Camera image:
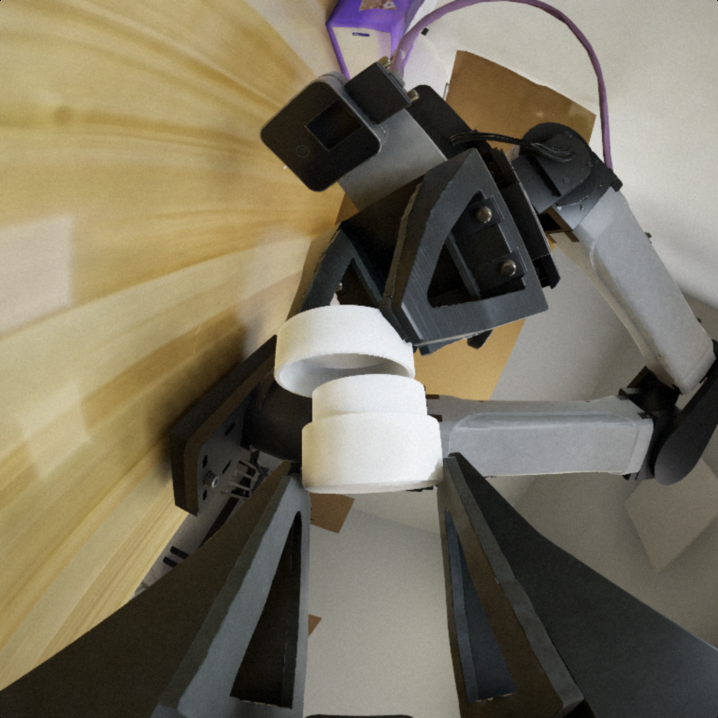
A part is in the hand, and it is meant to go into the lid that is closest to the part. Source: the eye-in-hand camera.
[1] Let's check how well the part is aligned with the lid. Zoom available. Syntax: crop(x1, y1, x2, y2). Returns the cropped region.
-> crop(170, 280, 500, 610)
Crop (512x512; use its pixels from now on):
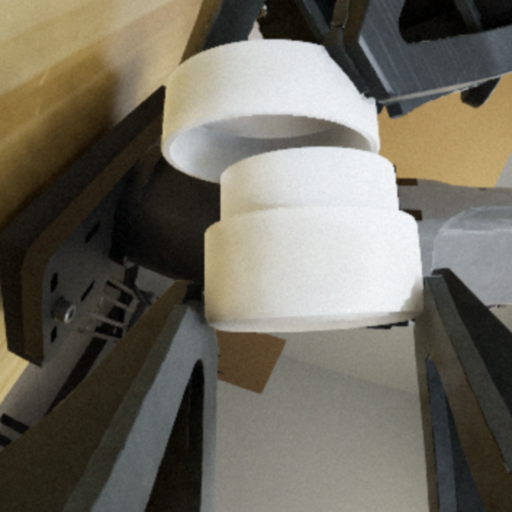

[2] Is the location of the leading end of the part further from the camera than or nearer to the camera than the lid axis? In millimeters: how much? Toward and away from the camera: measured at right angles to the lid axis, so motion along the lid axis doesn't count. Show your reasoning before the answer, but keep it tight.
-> Leading end at (307, 179), lid at (270, 156)
Gap along the axis ≈ 1.5 mm
Pushed straight in, it lands at (307, 170)
Its miss has a component of 15.3 px further from the camera
Scale that way ≈ 2.07 px/mm
Offset = 15.3 / 2.07 = 7.4 mm
Final answer: Further, 7.4 mm

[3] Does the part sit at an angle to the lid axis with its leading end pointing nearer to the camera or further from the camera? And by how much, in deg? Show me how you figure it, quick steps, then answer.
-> If it were straight, the part would be seen about 72° from end-on
It's seen about 72° from end-on
Its rear end leans 72 - 72 = 0°
Final answer: 0 degrees

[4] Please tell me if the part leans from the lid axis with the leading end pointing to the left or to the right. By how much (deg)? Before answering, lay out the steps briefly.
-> Leading end at (307, 179)
20 mm back along its center line: (314, 300)
If it were straight, that would be at (311, 300)
The difference has a component of 2.5 px to the right
At about 6.4 px/mm, that's 2.5 / 6.4 = 0.4 mm
Its rear end leans asin(0.4 / 20) = 1° that way, so its leading end points to the left
Final answer: Left, 1 degree
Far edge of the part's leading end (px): (306, 203)
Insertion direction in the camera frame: [-0.03, -0.92, 0.40]
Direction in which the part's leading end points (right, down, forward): [-0.05, -0.91, 0.41]
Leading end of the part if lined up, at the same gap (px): (270, 165)
